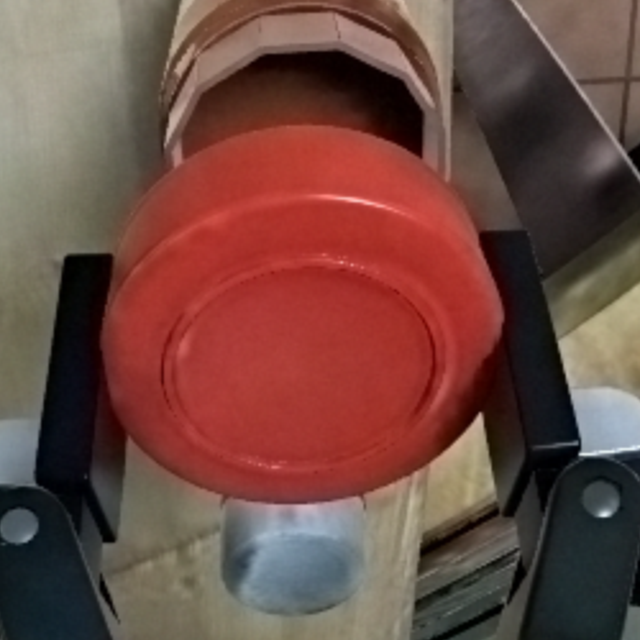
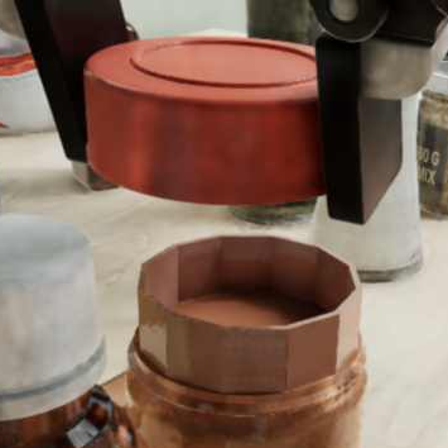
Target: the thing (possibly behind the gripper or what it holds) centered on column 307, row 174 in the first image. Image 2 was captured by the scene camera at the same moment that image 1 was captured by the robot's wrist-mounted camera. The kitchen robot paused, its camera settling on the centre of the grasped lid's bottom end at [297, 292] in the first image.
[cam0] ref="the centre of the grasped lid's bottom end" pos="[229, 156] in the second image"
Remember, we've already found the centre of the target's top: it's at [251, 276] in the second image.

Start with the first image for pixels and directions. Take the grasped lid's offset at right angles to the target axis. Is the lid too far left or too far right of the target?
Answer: left
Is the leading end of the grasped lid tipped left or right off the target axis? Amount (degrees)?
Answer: Left, 0.8°
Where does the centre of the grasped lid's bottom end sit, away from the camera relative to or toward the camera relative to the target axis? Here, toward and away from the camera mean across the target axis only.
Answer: Away
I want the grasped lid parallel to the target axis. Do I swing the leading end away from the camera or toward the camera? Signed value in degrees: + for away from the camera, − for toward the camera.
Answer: 0.5
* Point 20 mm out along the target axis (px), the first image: [314, 236]
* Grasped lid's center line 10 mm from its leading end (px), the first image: [300, 333]
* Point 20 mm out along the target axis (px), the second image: [252, 190]
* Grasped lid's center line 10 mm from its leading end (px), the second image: [229, 107]
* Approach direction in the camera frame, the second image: [-0.06, 0.89, 0.45]
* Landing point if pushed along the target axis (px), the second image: [229, 280]
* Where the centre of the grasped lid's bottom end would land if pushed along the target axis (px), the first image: [290, 198]
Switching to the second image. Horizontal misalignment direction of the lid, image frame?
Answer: left
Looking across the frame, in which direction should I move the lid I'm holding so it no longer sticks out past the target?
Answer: To the right.
